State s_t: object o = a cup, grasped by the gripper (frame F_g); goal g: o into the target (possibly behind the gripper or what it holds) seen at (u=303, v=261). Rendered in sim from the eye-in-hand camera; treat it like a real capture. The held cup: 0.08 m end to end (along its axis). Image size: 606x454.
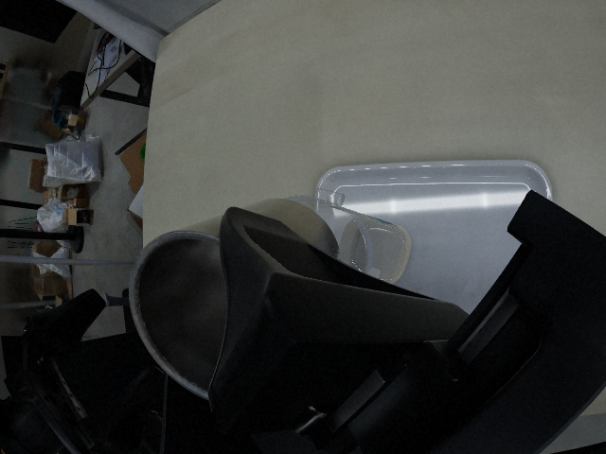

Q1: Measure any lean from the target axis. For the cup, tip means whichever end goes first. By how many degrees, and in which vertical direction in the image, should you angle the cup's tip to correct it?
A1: 15.7° down

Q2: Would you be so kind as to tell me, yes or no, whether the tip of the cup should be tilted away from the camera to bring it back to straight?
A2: No

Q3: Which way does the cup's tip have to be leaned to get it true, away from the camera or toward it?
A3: Toward

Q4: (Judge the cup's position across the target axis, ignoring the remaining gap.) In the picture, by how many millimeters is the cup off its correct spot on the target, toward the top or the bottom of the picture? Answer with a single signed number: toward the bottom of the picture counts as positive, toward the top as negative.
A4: -2.1 mm

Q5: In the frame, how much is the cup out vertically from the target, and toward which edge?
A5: 2.1 mm, toward the top edge

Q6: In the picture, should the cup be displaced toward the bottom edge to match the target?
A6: Yes

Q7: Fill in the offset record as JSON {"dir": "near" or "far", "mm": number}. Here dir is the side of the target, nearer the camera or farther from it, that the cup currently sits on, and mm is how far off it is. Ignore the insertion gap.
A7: {"dir": "far", "mm": 4.5}

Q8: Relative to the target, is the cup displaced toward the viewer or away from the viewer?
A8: Away from the viewer

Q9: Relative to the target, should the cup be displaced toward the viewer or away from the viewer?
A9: Toward the viewer
